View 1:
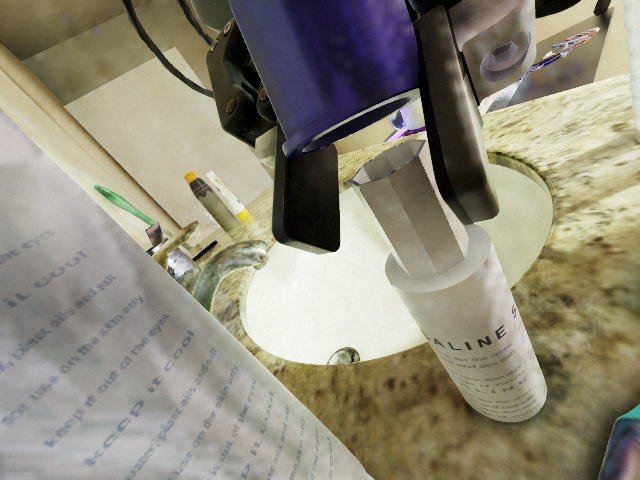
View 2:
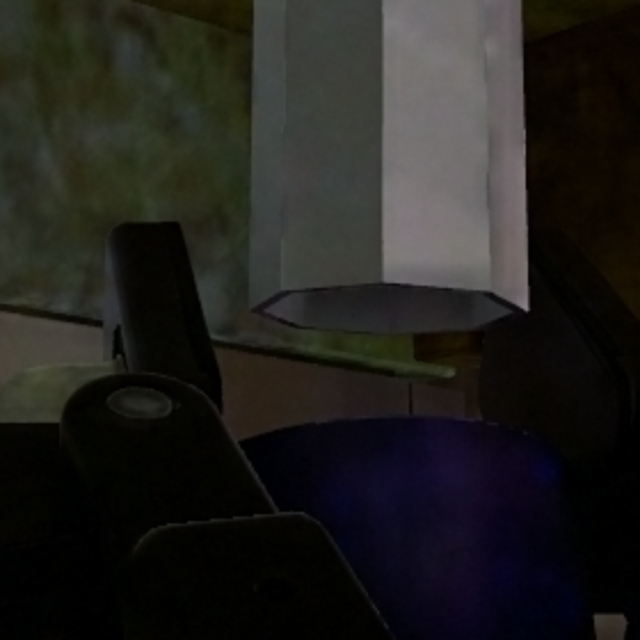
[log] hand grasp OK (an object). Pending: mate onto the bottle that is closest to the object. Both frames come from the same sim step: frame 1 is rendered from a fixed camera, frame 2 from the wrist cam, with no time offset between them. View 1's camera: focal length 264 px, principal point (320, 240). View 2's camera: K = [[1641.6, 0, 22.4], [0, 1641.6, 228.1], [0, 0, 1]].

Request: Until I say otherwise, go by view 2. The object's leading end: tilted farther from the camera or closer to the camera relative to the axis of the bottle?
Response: farther
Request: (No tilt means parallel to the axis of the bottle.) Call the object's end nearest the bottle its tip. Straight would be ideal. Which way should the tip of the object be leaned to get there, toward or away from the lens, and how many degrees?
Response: Toward the lens, 14°
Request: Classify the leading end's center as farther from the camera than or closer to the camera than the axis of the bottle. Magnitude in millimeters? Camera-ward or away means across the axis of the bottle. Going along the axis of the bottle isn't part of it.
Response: 10.7 mm farther
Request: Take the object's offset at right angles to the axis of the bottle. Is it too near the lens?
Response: No
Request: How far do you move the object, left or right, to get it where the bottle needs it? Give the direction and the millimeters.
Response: 1.3 mm right
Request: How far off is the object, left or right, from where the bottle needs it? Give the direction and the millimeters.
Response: 1.3 mm left
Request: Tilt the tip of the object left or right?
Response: Right
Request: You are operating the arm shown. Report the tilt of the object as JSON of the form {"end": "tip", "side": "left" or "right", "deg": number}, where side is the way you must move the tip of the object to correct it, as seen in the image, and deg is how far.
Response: {"end": "tip", "side": "right", "deg": 5}
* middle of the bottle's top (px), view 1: (385, 161)
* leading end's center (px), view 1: (354, 127)
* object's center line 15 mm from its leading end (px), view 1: (329, 61)
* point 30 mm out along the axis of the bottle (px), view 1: (330, 55)
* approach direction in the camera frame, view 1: [0.54, 0.74, 0.39]
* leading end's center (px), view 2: (372, 486)
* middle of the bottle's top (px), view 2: (386, 311)
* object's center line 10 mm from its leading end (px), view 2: (382, 593)
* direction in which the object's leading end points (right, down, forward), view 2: [0.02, -0.87, 0.48]
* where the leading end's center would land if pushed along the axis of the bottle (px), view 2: (372, 333)
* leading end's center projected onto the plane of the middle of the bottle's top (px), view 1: (381, 177)
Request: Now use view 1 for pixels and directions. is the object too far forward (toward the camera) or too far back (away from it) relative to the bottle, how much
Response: too far forward, 10.4 mm
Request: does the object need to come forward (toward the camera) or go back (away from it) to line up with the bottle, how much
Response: back, 10.4 mm
